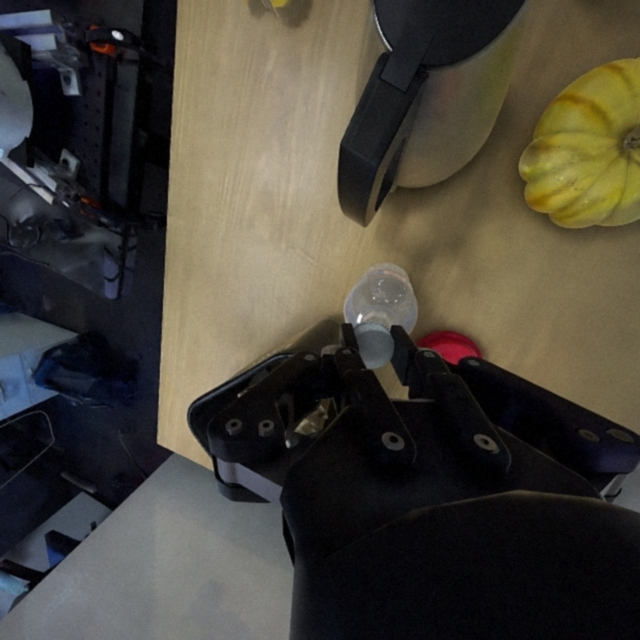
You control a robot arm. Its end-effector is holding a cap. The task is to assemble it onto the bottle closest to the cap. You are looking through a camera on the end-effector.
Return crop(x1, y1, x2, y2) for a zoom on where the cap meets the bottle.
crop(320, 290, 420, 390)
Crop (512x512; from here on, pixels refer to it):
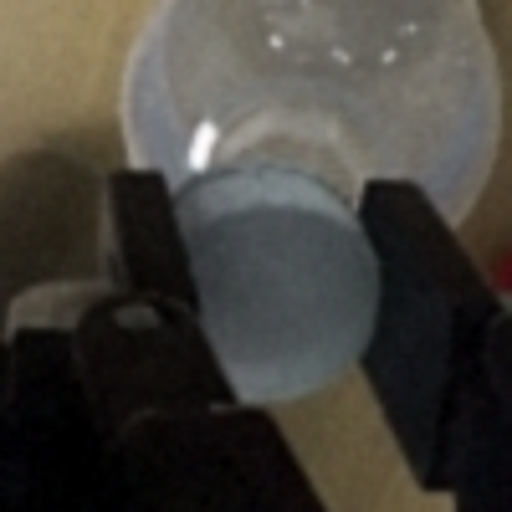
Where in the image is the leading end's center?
(252, 261)
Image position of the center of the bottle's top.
(286, 200)
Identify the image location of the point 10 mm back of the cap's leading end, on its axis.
(266, 298)
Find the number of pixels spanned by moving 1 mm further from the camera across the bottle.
6.7
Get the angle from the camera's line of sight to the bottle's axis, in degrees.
19 deg
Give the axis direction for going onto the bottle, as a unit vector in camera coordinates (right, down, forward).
[0.26, -0.29, 0.92]
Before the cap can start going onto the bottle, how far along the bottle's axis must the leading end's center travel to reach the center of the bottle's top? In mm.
20 mm
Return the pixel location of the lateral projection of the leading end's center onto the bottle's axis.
(276, 252)
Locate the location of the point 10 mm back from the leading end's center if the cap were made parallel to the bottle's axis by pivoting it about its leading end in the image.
(245, 291)
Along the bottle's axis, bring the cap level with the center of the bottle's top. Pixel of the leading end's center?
(265, 209)
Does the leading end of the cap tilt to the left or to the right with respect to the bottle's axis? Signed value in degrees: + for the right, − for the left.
-15
